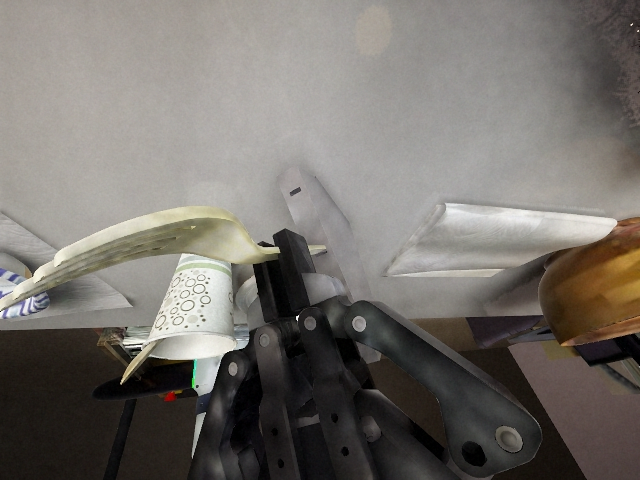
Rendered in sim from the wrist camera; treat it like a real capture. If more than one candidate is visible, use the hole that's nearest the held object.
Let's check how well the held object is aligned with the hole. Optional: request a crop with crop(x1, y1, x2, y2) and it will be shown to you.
crop(280, 170, 380, 270)
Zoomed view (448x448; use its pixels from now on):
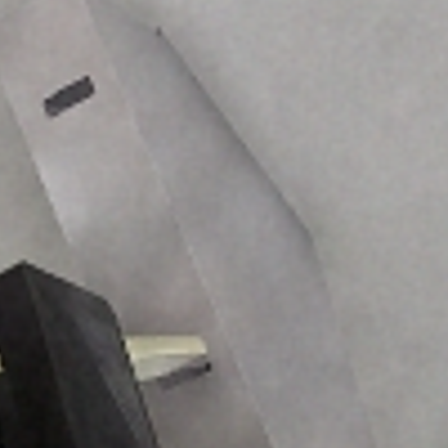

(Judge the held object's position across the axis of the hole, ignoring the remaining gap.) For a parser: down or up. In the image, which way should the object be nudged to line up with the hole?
down

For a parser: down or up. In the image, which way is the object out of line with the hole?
up

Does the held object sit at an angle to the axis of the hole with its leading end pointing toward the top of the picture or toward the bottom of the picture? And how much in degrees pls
down, 1°

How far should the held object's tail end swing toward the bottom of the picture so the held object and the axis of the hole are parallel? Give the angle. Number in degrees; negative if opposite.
1

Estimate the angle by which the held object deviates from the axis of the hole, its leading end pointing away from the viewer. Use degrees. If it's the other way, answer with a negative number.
1

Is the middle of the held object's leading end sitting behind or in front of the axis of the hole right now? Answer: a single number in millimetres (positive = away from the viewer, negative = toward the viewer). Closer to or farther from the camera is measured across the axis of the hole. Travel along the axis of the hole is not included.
-4.1

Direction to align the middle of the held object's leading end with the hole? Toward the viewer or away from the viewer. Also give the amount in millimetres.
away, 4.1 mm
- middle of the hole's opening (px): (182, 370)
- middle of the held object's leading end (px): (180, 356)
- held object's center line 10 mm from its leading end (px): (160, 358)
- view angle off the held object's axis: 18°
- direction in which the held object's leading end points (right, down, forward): [0.31, 0.01, 0.95]
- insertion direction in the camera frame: [0.33, 0.00, 0.94]
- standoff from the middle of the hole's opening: 12.0 mm
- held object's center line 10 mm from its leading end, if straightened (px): (159, 358)
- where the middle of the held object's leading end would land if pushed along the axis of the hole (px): (202, 353)
